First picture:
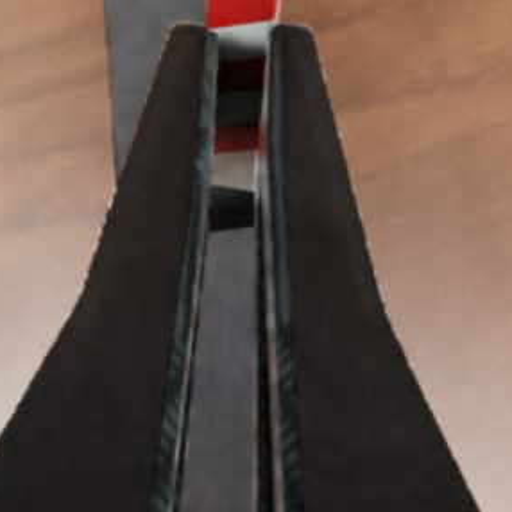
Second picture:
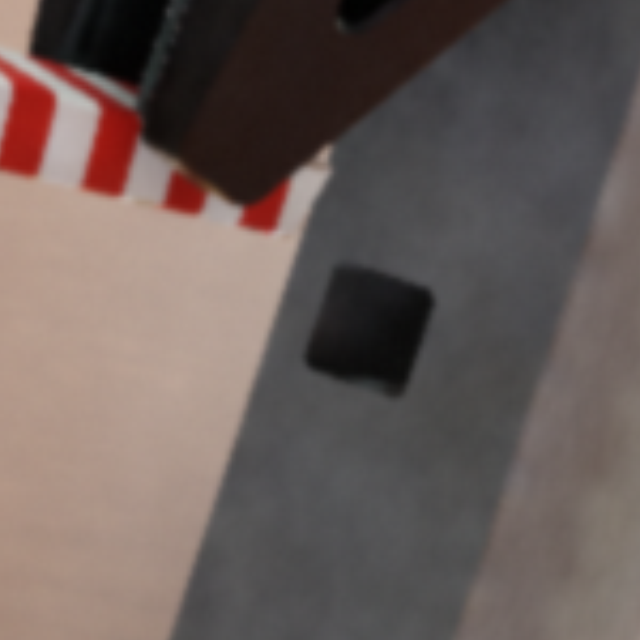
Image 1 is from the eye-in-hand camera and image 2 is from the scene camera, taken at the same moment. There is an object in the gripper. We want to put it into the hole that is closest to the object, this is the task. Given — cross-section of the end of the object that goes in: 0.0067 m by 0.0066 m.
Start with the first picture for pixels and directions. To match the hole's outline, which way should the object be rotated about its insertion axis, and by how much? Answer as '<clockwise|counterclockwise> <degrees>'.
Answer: counterclockwise 16
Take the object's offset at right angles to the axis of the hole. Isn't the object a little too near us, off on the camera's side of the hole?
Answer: Yes
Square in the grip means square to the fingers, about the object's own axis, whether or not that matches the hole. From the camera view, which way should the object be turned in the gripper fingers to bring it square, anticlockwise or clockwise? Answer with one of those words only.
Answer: anticlockwise
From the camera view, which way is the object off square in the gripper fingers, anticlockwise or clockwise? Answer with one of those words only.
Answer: clockwise
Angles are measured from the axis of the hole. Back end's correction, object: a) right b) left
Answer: b
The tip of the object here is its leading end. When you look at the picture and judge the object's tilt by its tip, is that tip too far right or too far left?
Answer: The tip is too far left.
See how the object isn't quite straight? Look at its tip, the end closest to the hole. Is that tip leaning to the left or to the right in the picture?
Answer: Left
